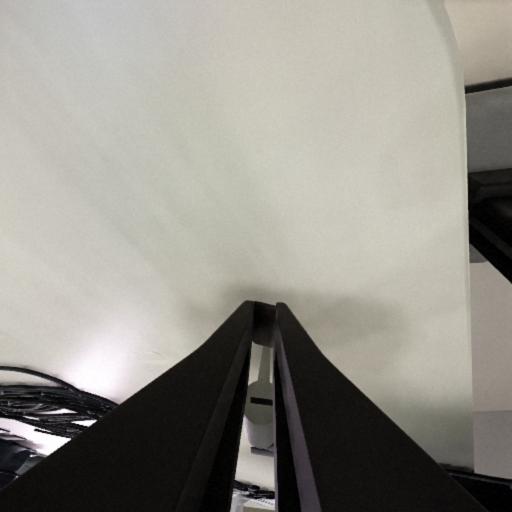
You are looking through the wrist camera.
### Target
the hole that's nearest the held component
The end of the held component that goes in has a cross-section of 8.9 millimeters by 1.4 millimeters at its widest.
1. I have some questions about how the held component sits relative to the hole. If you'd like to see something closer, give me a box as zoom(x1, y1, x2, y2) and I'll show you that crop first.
zoom(200, 300, 340, 440)
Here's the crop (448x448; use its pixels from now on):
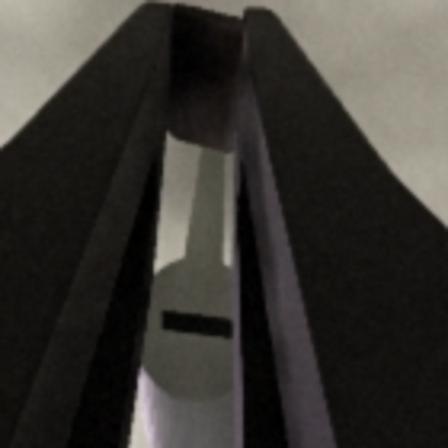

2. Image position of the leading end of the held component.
[202, 142]

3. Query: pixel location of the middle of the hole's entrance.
[197, 324]

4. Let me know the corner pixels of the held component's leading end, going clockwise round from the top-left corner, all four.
[171, 127], [238, 147], [235, 157], [167, 137]

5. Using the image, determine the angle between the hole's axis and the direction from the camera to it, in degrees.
19°

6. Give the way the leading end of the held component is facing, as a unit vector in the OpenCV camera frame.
[0.00, 0.86, 0.52]

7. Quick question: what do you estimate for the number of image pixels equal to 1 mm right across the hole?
7.6

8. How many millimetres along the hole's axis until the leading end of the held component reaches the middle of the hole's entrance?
28.3 mm

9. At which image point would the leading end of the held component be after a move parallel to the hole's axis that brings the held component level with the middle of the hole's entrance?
[200, 250]

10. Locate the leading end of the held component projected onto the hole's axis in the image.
[198, 221]

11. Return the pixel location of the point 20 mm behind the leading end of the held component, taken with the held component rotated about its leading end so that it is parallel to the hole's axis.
[204, 34]

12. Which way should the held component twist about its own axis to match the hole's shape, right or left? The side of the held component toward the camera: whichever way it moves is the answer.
Right

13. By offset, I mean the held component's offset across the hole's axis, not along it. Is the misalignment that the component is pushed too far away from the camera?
Yes

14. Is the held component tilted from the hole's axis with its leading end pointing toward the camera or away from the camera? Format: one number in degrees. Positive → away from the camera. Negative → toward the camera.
-7

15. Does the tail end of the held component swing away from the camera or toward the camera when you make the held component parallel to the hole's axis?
Toward

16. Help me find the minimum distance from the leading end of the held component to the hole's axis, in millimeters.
9.3 mm
